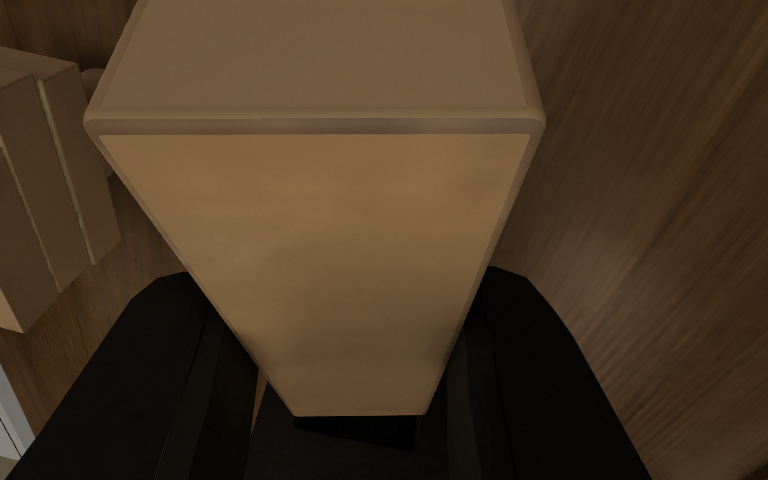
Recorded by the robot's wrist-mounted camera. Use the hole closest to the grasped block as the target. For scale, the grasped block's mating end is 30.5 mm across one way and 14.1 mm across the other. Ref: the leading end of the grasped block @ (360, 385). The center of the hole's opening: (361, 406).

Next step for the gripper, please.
Turn the grasped block 11.2 degrees clockwise, as seen from its tail end. Then push it straight in.

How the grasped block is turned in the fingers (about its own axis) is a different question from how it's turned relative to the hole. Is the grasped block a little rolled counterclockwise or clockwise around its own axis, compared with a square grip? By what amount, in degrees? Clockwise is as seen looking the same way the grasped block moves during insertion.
Counterclockwise, 0.5 degrees

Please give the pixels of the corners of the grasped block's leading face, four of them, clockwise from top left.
(298, 356), (423, 355), (426, 416), (293, 418)

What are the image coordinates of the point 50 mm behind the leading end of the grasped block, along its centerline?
(352, 296)

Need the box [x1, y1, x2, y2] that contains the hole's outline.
[292, 363, 426, 453]

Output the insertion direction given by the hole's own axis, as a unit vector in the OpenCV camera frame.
[-0.04, 0.51, 0.86]

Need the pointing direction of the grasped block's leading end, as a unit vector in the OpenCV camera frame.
[-0.02, 0.52, 0.85]

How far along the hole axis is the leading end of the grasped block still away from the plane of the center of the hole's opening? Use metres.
Unclear from nearly end-on: about 0.019 to 0.033 m. A side view would help.

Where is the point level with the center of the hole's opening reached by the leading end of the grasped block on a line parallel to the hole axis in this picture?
(360, 404)
